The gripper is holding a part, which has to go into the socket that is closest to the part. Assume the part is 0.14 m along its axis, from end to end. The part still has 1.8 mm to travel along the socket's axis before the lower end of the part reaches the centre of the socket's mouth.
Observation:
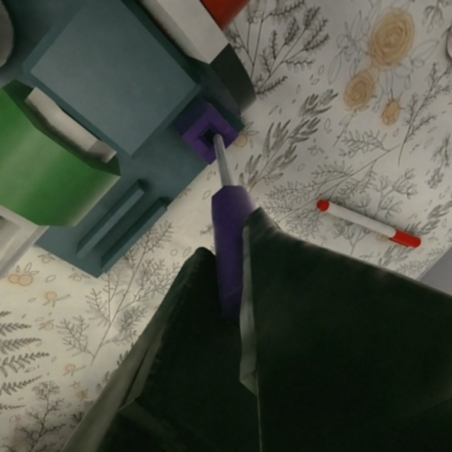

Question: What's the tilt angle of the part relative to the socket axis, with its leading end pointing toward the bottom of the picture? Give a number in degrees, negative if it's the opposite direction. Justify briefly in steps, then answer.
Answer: Leading end at x=217, y=137
50 mm back along its center line: x=224, y=169
If it were straight, that would be at x=243, y=162
The difference has a component of 5.3 px toward the bottom of the picture
At about 2.0 px/mm, that's 5.3 / 2.0 = 2.6 mm
Its back end leans asin(2.6 / 50) = 3° that way, so its leading end points toward the top of the picture
Answer: -3

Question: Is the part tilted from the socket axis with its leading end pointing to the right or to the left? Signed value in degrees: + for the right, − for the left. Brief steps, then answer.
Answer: Leading end at x=217, y=137
50 mm back along its center line: x=224, y=169
If it were straight, that would be at x=243, y=162
The difference has a component of 18.9 px to the left
At about 2.0 px/mm, that's 18.9 / 2.0 = 9.4 mm
Its back end leans asin(9.4 / 50) = 11° that way, so its leading end points to the right
Answer: 11

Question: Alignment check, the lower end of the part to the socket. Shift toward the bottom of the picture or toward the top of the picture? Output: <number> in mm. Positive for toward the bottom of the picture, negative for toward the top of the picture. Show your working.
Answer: Leading end at x=217, y=137, socket at x=210, y=136
Gap along the axis ≈ 1.8 mm
Pushed straight in, it lands at x=216, y=136
Its miss has a component of 0.6 px toward the bottom of the picture
Scale that way ≈ 1.65 px/mm
Offset = 0.6 / 1.65 = 0.4 mm
Answer: -0.4
